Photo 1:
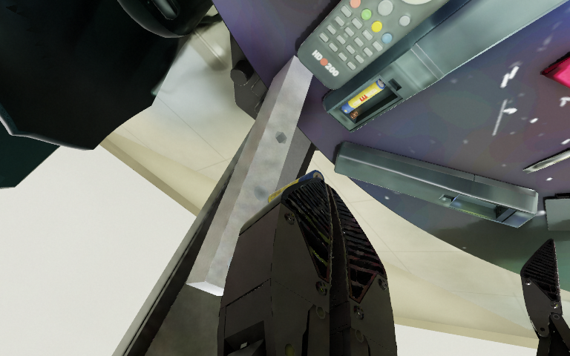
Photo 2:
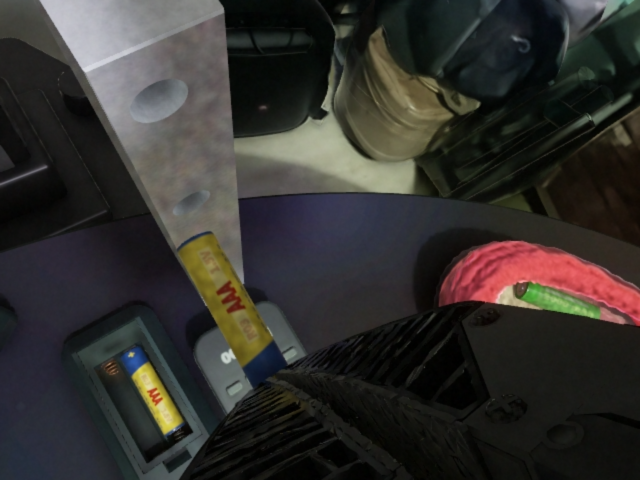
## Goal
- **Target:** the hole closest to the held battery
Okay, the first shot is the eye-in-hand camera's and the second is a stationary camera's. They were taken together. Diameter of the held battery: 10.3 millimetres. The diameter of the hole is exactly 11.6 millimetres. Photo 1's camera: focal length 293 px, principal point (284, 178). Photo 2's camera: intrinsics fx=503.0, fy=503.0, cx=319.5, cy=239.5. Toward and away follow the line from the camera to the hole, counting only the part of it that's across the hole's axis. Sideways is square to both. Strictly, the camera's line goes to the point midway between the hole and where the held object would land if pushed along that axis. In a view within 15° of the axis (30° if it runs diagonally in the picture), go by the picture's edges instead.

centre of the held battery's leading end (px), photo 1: (273, 201)
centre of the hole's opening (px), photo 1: (261, 193)
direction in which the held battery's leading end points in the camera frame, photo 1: [-0.59, 0.36, 0.72]
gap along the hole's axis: 12 mm
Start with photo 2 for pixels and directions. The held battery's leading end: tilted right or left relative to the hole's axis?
right
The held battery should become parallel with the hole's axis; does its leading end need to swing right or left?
left
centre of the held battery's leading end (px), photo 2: (194, 240)
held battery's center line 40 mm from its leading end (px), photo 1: (314, 180)
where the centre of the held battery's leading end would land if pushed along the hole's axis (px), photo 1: (264, 206)
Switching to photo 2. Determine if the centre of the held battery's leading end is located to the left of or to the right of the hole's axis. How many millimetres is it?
left, 5 mm
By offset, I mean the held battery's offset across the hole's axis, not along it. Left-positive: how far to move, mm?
-5 mm
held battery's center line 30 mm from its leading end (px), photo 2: (251, 342)
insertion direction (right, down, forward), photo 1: [-0.55, 0.31, 0.78]
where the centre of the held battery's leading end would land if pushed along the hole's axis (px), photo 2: (170, 202)
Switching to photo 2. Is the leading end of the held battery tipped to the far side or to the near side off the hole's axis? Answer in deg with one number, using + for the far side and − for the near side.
-4
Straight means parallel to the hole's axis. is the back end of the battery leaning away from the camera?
yes
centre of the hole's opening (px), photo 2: (191, 203)
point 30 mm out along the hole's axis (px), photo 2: (247, 292)
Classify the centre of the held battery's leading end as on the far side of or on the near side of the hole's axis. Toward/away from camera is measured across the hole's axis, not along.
near side
